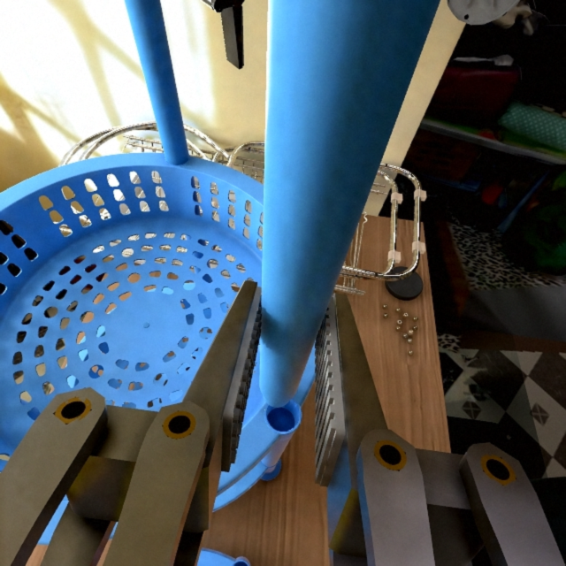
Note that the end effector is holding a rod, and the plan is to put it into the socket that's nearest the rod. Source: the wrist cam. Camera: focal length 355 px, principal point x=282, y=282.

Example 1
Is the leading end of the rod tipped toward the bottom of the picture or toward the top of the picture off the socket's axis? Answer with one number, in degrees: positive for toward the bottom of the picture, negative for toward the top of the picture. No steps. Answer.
0
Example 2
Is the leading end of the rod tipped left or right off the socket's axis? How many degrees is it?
0°
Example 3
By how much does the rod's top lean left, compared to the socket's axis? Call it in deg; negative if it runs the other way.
0
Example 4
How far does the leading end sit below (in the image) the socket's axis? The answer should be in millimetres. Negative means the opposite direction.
-10.7
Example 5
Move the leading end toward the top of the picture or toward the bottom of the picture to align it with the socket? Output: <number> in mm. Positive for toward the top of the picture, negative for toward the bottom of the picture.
-10.7
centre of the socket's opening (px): x=283, y=414
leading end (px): x=276, y=392
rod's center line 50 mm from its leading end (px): x=282, y=365
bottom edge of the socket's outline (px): x=283, y=431
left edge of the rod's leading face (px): x=262, y=392
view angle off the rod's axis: 15°
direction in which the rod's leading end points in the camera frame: [-0.06, 0.53, 0.85]
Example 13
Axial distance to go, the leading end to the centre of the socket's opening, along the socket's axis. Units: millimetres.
Can't tell exactly from nearly end-on: roughly 3 to 27 mm. A side view would settle it.
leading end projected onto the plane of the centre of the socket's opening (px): x=276, y=395
